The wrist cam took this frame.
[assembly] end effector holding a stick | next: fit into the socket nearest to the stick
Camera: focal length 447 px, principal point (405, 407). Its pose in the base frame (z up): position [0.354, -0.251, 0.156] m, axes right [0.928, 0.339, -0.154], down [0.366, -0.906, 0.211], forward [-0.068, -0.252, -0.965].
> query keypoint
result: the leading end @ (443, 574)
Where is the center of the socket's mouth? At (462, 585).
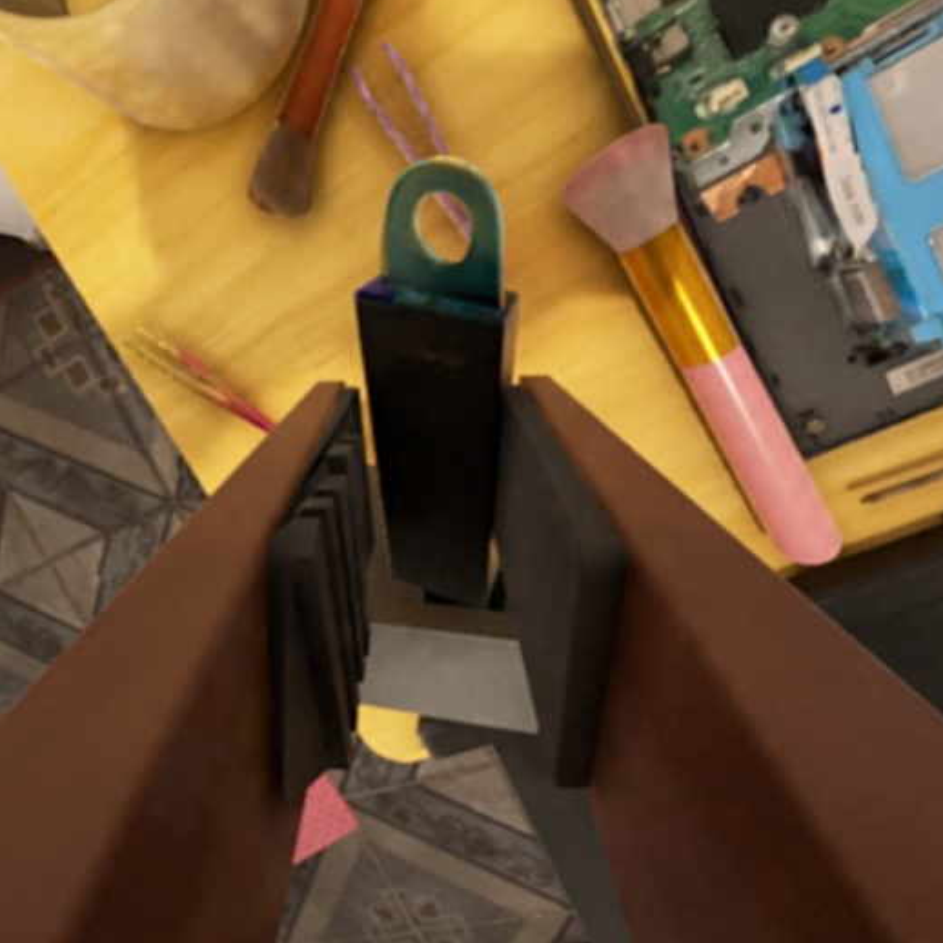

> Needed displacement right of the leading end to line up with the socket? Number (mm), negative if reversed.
3.8
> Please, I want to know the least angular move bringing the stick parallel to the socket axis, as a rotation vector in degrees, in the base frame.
[0, 0, 0]
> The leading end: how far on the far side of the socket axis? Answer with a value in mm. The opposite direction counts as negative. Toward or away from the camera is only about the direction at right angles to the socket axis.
-6.4
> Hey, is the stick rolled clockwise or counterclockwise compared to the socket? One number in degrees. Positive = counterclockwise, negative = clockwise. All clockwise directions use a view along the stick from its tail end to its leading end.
-13
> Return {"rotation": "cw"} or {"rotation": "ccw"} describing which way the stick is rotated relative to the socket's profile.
{"rotation": "cw"}
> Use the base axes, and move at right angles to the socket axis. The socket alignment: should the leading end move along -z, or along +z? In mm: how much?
6.1 mm -z
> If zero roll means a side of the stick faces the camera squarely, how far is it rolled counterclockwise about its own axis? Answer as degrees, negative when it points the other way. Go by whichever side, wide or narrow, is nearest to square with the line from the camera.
-19
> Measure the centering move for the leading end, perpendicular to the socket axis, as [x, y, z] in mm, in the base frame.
[2.4, 3.4, -6.1]
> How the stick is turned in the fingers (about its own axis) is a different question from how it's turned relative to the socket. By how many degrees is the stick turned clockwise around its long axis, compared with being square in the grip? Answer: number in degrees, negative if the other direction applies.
21
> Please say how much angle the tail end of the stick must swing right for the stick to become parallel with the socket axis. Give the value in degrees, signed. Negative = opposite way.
0
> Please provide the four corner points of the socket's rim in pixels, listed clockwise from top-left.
(421, 562), (508, 571), (509, 612), (414, 601)
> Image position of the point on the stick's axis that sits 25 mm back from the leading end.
(443, 473)
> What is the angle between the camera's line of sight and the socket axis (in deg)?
35
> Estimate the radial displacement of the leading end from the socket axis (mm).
7.4
